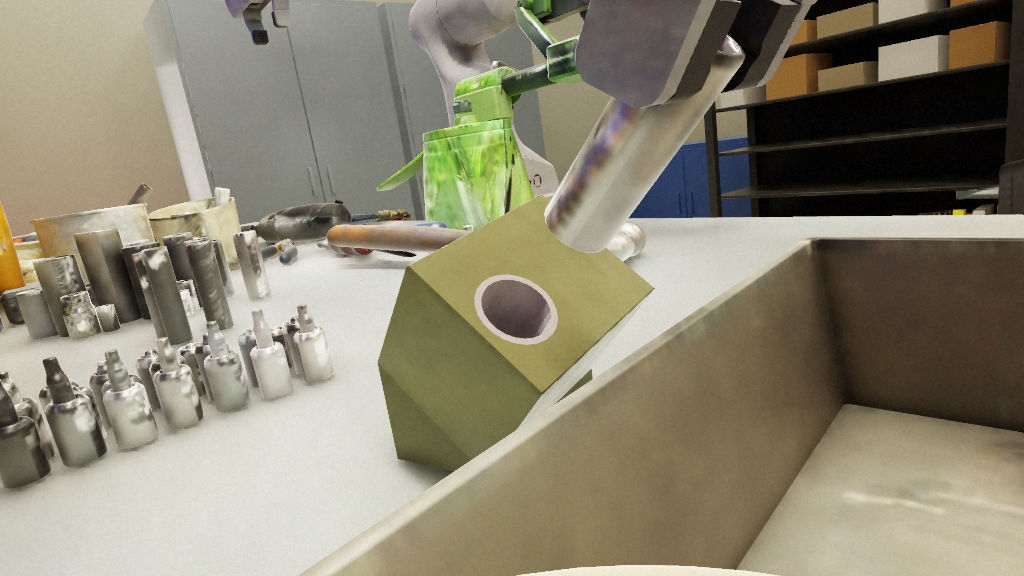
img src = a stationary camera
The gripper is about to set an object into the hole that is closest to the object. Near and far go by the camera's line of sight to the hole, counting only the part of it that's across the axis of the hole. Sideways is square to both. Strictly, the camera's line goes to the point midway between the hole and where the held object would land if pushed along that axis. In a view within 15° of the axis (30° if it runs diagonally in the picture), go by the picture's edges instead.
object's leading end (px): (576, 227)
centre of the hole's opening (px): (516, 307)
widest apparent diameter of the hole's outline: 74 px
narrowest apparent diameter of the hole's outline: 54 px
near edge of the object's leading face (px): (565, 246)
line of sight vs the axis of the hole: 44°
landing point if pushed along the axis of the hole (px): (536, 295)
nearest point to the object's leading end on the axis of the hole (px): (554, 239)
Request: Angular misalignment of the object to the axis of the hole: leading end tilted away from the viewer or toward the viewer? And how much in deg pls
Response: toward, 3°
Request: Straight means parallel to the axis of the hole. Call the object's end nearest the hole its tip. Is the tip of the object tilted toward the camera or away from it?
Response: toward
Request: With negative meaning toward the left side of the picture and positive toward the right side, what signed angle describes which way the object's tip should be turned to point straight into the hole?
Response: +3°
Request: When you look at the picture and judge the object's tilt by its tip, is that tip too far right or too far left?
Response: The tip is too far left.
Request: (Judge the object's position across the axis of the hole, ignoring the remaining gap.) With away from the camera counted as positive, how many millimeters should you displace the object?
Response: -8 mm
